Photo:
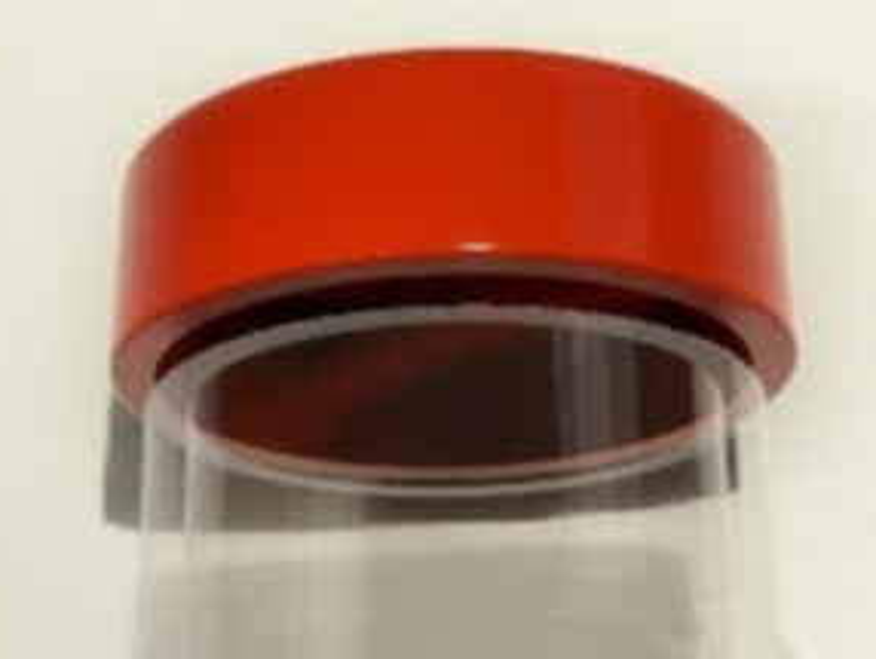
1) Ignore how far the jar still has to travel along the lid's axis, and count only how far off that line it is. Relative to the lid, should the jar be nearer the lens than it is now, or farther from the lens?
Farther
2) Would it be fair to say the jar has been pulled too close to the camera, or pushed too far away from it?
pulled
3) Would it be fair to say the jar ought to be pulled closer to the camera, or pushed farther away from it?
pushed
